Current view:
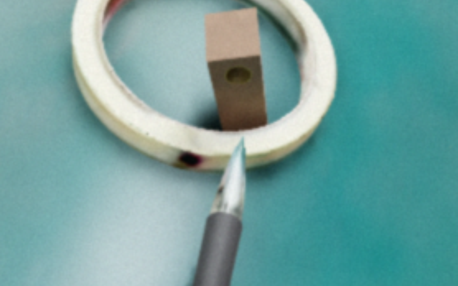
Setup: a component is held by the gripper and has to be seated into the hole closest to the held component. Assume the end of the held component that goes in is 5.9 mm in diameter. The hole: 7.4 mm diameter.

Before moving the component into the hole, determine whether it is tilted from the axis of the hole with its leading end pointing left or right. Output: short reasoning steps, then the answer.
Leading end at (242, 136)
30 mm back along its center line: (222, 233)
If it were straight, that would be at (249, 235)
The difference has a component of 26.8 px left
At about 3.96 px/mm, that's 26.8 / 3.96 = 6.8 mm
Its back end leans asin(6.8 / 30) = 13° that way, so its leading end points right
=> right
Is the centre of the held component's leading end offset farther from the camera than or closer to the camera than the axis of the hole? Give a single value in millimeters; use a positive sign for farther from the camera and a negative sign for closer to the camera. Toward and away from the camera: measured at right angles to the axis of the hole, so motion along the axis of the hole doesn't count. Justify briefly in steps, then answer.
Leading end at (242, 136), hole at (238, 75)
Gap along the axis ≈ 23.8 mm
Pushed straight in, it lands at (238, 69)
Its miss has a component of 6.0 px closer to the camera
Scale that way ≈ 2.28 px/mm
Offset = 6.0 / 2.28 = 2.6 mm
=> -2.6
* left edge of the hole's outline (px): (225, 76)
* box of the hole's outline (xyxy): [225, 66, 250, 83]
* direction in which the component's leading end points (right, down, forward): [0.19, -0.89, 0.42]
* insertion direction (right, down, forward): [-0.04, -0.91, 0.42]
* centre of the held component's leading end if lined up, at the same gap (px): (242, 142)
